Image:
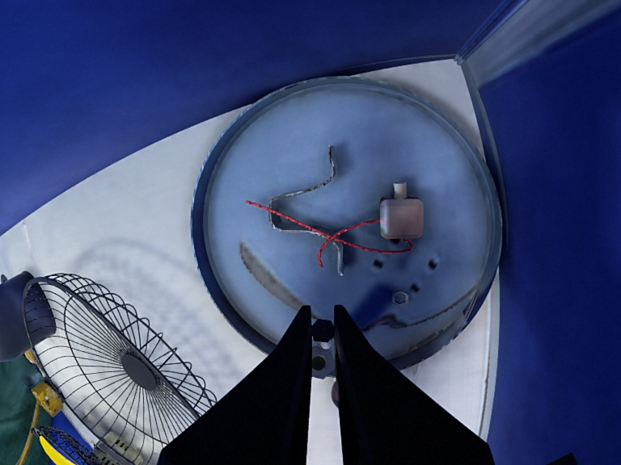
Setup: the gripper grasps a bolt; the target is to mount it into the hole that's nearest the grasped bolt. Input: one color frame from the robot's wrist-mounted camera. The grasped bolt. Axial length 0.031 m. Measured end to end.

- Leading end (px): [326, 344]
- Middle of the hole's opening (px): [318, 362]
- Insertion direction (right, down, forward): [0.03, 0.45, 0.89]
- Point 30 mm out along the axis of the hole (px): [318, 360]

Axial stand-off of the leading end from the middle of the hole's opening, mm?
Can't tell exactly when looking along the axis: about 8 to 24 mm. A side view would help.
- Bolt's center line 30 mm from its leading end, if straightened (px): [327, 337]
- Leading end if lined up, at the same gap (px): [318, 361]
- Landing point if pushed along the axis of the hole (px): [325, 346]

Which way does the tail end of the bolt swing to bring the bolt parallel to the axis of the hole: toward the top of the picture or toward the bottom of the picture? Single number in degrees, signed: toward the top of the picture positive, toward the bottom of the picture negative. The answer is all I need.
-5

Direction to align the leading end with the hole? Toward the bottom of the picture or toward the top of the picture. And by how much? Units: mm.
Down, 8.4 mm

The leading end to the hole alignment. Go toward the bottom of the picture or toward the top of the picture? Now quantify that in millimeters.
Down, 8.4 mm
